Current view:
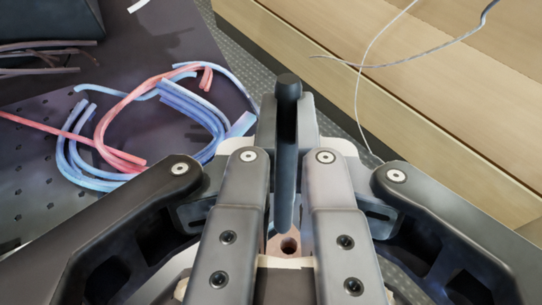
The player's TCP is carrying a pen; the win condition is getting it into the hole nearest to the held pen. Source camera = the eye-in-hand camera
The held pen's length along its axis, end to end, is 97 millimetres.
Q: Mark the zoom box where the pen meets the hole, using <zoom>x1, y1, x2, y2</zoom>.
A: <zoom>240, 180, 340, 280</zoom>
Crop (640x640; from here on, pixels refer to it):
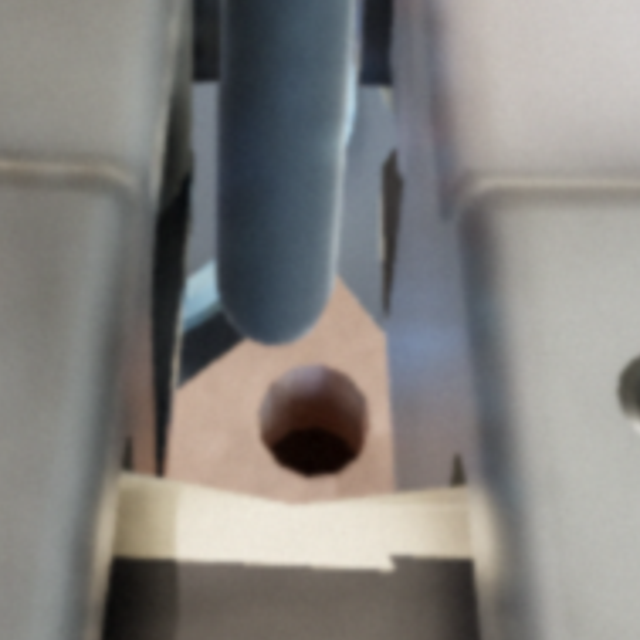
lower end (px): (273, 304)
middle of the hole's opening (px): (314, 419)
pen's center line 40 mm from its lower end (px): (284, 12)
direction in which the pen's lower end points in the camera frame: [0.00, 0.74, 0.68]
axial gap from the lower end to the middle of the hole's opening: 30.2 mm
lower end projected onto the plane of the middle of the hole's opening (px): (275, 397)
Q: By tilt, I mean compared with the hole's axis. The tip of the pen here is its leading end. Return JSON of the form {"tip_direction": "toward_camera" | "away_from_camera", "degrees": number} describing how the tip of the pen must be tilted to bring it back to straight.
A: {"tip_direction": "away_from_camera", "degrees": 16}
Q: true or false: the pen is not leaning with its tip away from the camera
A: true
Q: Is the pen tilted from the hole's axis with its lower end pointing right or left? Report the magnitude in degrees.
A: left, 1°
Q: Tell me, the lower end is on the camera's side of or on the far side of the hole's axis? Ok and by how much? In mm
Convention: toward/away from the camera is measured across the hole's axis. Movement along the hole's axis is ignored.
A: far side, 2.2 mm
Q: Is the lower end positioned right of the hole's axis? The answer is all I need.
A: no
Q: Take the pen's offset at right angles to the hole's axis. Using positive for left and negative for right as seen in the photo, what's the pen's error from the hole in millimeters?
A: +4.1 mm
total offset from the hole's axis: 4.7 mm
